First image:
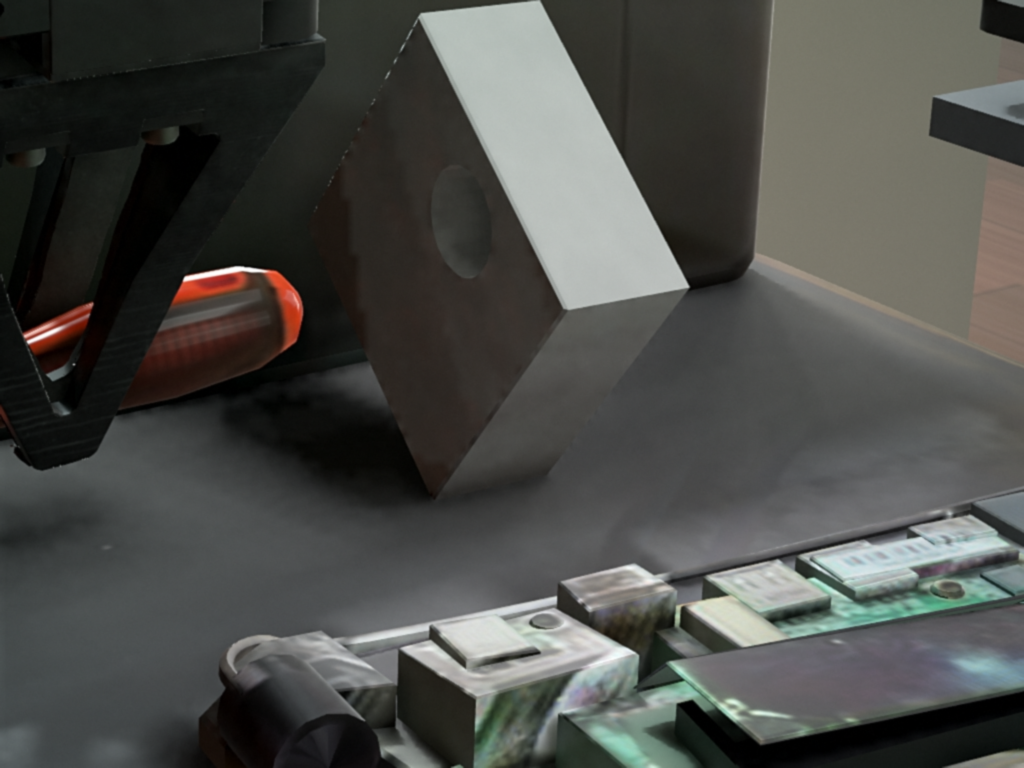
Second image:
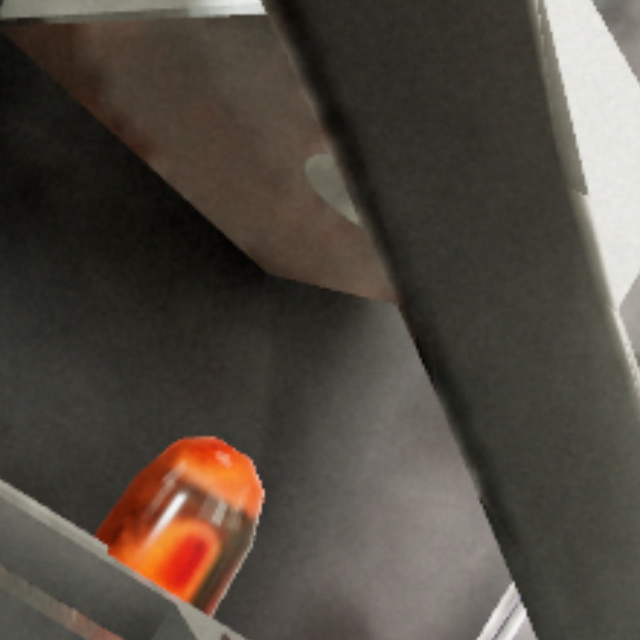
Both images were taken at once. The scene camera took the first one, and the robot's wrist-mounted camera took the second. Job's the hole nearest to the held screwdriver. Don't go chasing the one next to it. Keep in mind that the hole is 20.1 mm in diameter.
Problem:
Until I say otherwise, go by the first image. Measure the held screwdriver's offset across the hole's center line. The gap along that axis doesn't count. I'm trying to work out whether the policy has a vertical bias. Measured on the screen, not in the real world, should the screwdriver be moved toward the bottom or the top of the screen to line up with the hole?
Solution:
Top
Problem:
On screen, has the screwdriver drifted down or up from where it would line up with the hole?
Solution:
Down
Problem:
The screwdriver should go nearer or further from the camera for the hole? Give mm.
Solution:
Nearer, 3 mm.
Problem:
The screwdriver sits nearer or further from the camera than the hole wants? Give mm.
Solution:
Further, 3 mm.
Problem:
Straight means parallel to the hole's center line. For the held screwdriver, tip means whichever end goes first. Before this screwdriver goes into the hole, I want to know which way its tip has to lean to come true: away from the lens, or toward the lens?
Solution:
Away from the lens
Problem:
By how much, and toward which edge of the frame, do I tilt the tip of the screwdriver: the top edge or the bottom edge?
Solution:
5° toward the bottom edge
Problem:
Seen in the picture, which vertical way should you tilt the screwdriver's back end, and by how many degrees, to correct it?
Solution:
Up, 5°
